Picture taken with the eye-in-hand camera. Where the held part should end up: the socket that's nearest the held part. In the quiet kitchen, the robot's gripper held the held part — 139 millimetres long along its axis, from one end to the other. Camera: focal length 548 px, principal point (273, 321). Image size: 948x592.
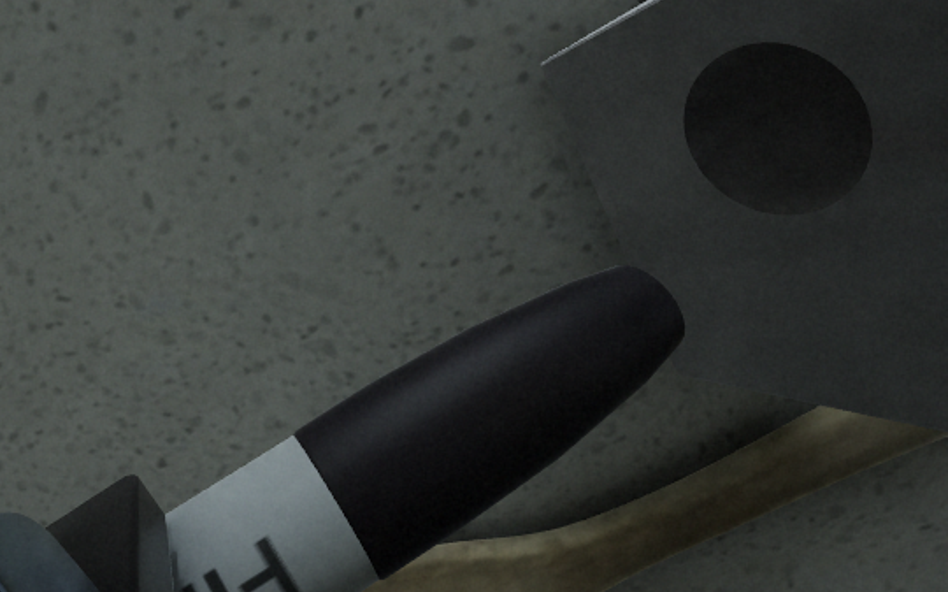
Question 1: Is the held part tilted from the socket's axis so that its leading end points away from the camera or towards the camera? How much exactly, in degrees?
1° towards
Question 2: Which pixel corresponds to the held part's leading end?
(643, 306)
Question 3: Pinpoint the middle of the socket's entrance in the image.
(766, 134)
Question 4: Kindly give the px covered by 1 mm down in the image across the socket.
7.0
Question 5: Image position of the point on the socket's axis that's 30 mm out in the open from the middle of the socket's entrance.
(608, 235)
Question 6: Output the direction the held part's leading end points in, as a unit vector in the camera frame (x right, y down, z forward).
[0.85, -0.51, 0.09]
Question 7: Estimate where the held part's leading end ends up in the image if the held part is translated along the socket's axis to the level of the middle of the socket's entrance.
(811, 194)
